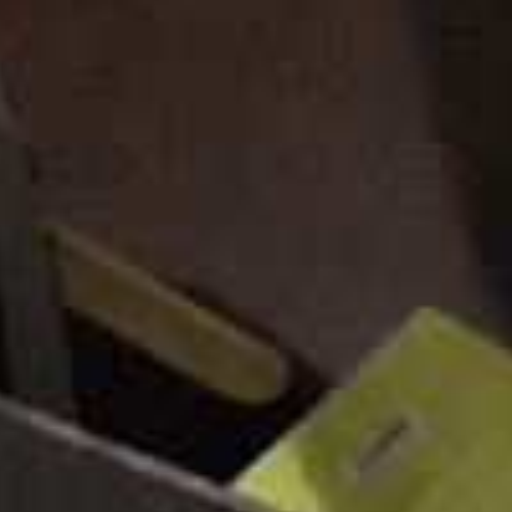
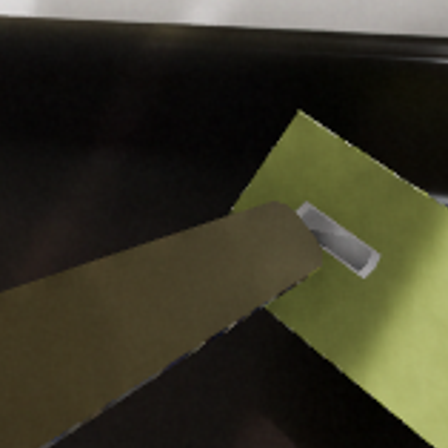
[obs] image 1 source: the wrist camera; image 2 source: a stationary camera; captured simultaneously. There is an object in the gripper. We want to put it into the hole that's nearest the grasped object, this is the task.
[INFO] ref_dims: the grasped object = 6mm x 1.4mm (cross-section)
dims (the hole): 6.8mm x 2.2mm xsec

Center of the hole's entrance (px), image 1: x=381, y=445
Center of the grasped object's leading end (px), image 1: x=277, y=389
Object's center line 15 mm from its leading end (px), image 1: x=128, y=302
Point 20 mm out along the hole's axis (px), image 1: x=209, y=354
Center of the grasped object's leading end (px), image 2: x=301, y=232
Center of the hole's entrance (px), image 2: x=334, y=238
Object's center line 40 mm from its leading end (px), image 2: x=19, y=367
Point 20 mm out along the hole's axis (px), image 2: x=277, y=228
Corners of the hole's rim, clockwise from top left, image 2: x=308, y=205, x=374, y=253, x=360, y=273, x=295, y=225
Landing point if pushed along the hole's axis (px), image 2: x=333, y=238
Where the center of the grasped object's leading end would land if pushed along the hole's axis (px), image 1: x=381, y=444

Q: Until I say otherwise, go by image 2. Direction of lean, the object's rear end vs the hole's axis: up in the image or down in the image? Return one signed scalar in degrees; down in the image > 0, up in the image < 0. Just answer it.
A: 10

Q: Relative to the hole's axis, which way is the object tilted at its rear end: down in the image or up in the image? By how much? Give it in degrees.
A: Down, 10°

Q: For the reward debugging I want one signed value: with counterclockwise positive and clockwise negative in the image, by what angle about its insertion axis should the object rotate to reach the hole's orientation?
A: 19°

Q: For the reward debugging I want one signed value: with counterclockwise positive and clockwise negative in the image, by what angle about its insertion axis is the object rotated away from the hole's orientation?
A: -19°

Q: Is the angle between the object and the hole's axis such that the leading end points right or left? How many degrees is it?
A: Right, 4°

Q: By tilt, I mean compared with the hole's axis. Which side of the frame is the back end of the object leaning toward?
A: Left
